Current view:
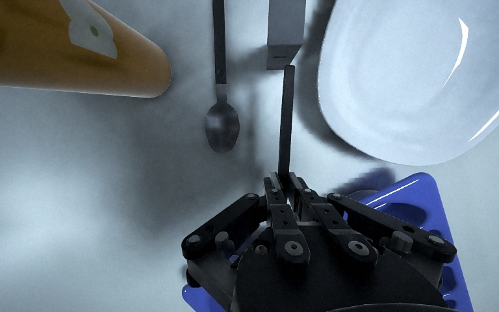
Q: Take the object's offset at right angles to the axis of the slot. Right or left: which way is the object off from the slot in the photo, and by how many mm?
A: Right, 7.9 mm

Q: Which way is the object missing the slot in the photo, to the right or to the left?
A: It's missing it to the right.
